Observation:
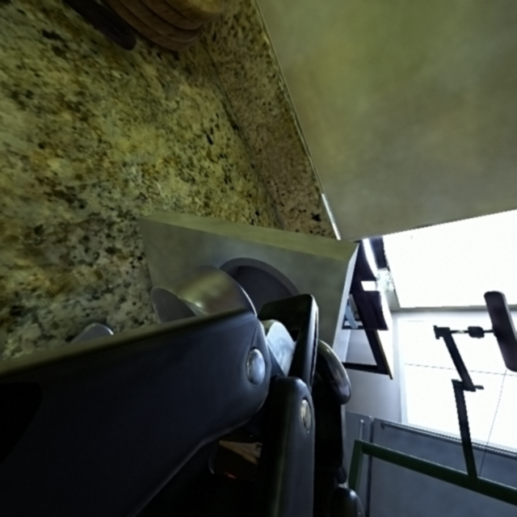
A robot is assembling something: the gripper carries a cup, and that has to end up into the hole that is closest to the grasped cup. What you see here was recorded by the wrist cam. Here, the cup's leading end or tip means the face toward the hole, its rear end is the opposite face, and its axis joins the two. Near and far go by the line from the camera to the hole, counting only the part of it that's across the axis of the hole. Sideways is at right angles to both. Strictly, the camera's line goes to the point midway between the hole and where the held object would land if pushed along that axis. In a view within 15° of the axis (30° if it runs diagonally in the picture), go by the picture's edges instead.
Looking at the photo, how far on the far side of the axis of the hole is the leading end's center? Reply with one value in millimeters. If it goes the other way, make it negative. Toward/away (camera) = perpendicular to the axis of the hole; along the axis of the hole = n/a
13.5
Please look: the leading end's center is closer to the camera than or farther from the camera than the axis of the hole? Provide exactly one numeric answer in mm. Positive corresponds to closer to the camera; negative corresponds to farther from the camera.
-13.5
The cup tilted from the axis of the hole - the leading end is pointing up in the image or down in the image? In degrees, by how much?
1 degree up
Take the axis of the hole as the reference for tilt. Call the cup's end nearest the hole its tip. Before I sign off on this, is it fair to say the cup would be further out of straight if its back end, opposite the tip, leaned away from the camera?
Yes
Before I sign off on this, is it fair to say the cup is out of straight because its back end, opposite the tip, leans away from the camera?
Yes
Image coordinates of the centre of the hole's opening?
(255, 311)
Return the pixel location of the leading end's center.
(224, 302)
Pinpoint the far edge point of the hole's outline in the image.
(231, 330)
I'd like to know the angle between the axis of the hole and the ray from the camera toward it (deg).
48
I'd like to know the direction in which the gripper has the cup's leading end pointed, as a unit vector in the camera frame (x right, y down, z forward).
[0.59, -0.45, 0.67]
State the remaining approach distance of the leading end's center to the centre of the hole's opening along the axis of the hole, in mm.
5.6 mm
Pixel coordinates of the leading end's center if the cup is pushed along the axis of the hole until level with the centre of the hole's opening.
(228, 299)
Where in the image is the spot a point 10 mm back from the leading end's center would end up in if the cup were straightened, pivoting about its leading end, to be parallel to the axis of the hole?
(214, 310)
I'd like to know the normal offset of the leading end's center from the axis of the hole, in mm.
23.8
